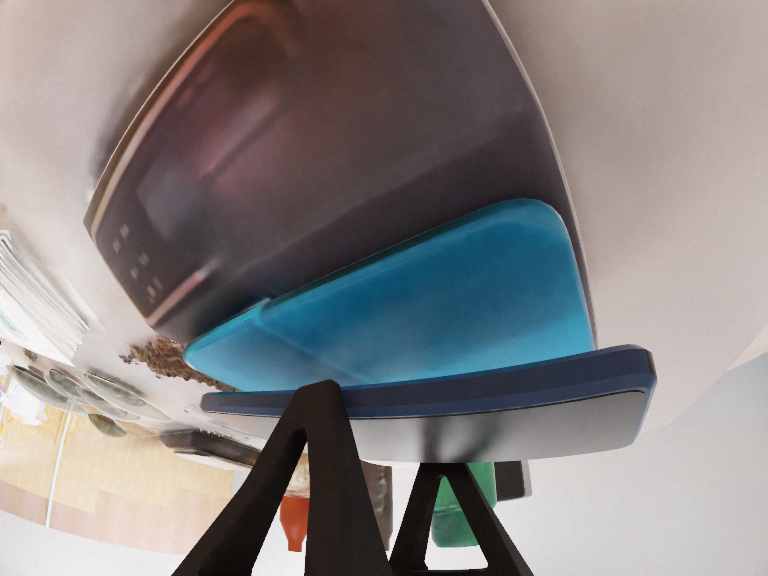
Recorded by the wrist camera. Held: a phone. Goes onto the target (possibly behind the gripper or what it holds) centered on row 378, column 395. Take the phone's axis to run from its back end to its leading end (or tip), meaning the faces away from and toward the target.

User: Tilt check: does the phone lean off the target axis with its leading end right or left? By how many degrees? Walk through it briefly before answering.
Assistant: Leading end at (394, 422)
10 mm back along its center line: (390, 448)
If it were straight, that would be at (394, 448)
The difference has a component of 4.0 px left
At about 2.83 px/mm, that's 4.0 / 2.83 = 1.4 mm
Its back end leans asin(1.4 / 10) = 8° that way, so its leading end points right
Answer: right, 8°
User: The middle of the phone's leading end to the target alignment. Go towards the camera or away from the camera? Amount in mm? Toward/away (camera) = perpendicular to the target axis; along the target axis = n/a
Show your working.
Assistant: Leading end at (394, 422), target at (395, 378)
Gap along the axis ≈ 29.2 mm
Pushed straight on, it lands at (393, 351)
Its miss has a component of 26.1 px towards the camera
Scale that way ≈ 0.95 px/mm
Offset = 26.1 / 0.95 = 27.5 mm
Answer: away, 27.5 mm
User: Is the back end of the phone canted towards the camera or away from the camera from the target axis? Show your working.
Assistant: Leading end at (394, 422)
10 mm back along its center line: (390, 448)
If it were straight, that would be at (394, 448)
The difference has a component of 0.1 px away from the camera
At about 0.52 px/mm, that's 0.1 / 0.52 = 0.2 mm
Its back end leans asin(0.2 / 10) = 1° that way, so its leading end points towards the camera
Answer: away
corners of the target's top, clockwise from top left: (173, 360), (549, 185), (597, 372), (347, 431)
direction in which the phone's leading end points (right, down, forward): [0.14, -0.80, 0.58]
